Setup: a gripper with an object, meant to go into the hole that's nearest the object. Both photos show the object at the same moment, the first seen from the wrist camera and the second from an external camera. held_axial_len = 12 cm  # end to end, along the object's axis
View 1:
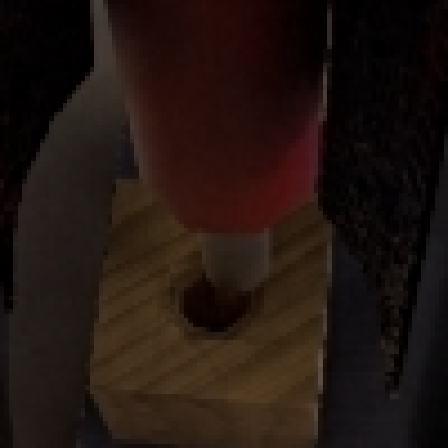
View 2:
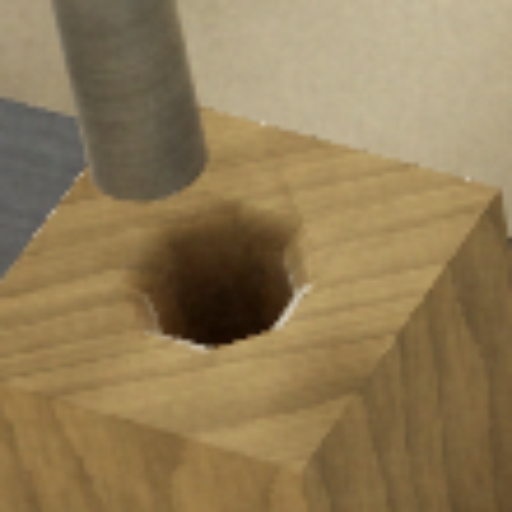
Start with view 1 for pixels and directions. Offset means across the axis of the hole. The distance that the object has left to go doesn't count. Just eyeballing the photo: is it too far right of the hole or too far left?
It's too far right.
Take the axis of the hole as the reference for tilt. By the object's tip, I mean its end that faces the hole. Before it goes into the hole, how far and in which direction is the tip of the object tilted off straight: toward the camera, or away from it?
2° away from the camera
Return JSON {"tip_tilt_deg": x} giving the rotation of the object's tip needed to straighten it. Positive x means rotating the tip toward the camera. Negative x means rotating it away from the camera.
{"tip_tilt_deg": 2}
